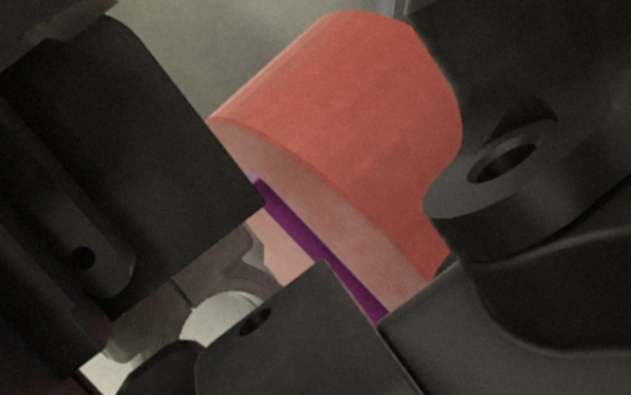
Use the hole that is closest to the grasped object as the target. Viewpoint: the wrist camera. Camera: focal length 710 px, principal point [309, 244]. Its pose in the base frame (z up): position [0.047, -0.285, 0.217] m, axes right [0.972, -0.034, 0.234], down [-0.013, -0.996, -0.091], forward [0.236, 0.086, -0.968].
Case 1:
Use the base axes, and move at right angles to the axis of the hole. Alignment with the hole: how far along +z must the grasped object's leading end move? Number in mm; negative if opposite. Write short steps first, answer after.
Move right ≈ 5.6 mm, along [0.67, -0.73, 0.13]
Move to the far side ≈ -4.5 mm, along [0.09, -0.10, -0.99]
z: 5.6 × 0.13 + -4.5 × -0.99 = 5.2 mm
Answer: 5.2

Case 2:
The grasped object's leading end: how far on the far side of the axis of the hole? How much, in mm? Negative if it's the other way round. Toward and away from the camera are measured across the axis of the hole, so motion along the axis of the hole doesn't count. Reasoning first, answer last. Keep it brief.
Leading end at [283, 286], hole at [335, 269]
Gap along the axis ≈ 10.0 mm
Pushed straight in, it lands at [314, 255]
Its miss has a component of 4.5 px to the far side
Scale that way ≈ 1.02 px/mm
Offset = 4.5 / 1.02 = 4.4 mm
Answer: 4.4

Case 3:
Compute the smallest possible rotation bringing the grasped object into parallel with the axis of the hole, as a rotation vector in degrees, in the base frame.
[7, -7, 2]

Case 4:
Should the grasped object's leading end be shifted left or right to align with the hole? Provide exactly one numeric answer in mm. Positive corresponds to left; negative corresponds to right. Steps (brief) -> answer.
Leading end at [283, 286], hole at [335, 269]
Gap along the axis ≈ 10.0 mm
Pushed straight in, it lands at [314, 255]
Its miss has a component of 24.7 px left
Scale that way ≈ 4.44 px/mm
Offset = 24.7 / 4.44 = 5.6 mm
Answer: -5.6

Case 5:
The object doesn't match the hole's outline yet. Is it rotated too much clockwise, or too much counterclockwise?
It's rotated too much clockwise.

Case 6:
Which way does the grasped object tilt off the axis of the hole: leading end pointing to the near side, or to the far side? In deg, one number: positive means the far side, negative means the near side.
10

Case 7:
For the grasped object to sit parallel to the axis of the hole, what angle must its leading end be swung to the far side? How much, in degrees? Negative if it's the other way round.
-10

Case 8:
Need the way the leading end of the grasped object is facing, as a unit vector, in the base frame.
[0.74, 0.65, -0.17]

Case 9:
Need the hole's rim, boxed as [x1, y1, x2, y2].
[246, 175, 431, 355]

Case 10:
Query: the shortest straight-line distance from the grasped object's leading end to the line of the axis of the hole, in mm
7.1 mm
